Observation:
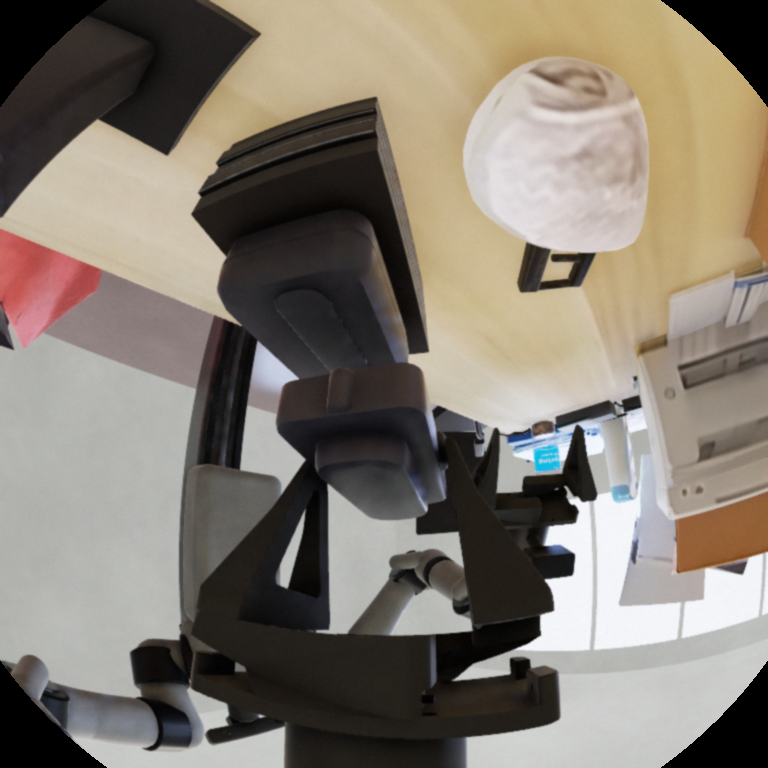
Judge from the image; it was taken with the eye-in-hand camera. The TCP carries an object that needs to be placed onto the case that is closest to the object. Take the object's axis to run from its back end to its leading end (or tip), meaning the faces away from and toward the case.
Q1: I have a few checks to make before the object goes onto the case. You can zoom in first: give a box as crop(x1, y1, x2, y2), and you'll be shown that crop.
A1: crop(200, 190, 550, 540)
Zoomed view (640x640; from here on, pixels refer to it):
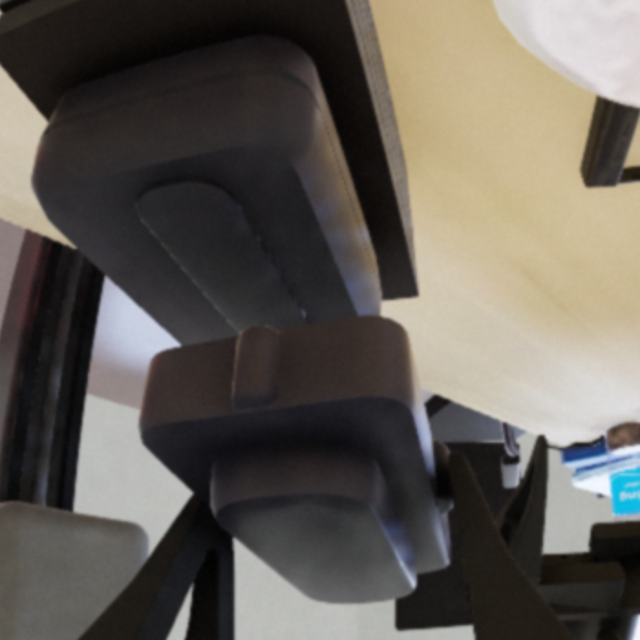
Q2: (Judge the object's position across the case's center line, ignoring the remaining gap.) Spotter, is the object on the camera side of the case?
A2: Yes
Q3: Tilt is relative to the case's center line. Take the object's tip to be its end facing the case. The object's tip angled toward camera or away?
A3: away
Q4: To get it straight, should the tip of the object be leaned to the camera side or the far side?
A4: Lean it 14° to the camera side.
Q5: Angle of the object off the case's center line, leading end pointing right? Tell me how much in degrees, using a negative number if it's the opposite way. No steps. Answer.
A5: +1
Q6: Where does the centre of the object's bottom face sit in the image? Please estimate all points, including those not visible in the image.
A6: (331, 462)
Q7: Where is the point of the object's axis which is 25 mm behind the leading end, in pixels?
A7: (333, 563)
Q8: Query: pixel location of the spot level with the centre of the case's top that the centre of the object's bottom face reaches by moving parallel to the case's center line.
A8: (330, 293)
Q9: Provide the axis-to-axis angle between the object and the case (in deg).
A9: 14°
